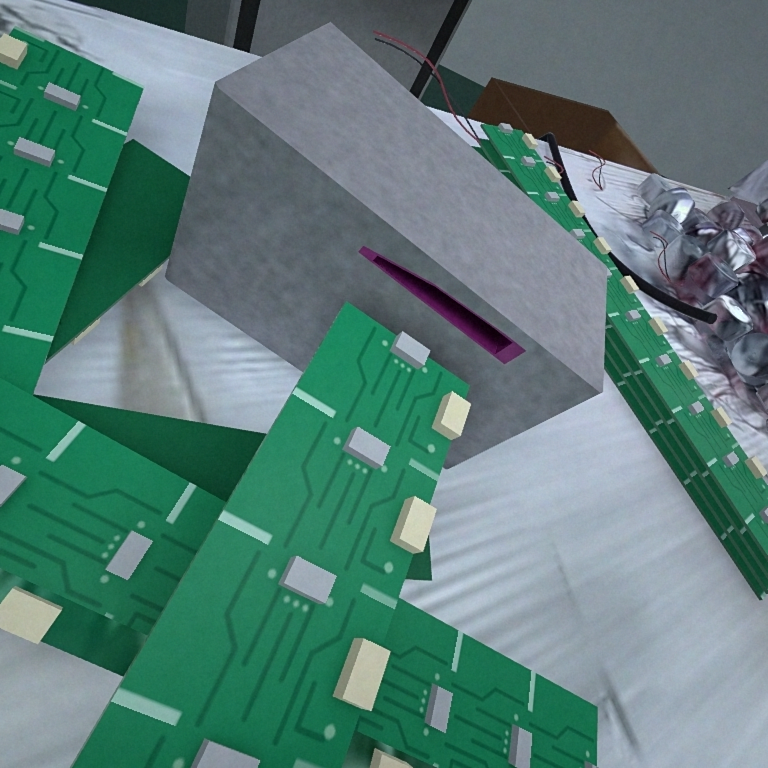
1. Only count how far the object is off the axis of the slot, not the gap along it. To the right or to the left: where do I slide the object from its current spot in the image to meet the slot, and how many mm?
To the right, 3 mm
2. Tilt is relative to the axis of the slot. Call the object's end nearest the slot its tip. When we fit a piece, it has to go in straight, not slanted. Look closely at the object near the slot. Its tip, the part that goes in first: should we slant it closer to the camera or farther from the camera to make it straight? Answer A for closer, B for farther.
B
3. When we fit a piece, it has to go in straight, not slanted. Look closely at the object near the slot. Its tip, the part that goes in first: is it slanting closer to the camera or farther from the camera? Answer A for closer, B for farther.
A
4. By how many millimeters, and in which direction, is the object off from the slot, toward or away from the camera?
6 mm away from the camera
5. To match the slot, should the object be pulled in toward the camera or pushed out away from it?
Pulled in
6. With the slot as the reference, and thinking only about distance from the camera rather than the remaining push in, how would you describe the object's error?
Further from the camera than the target
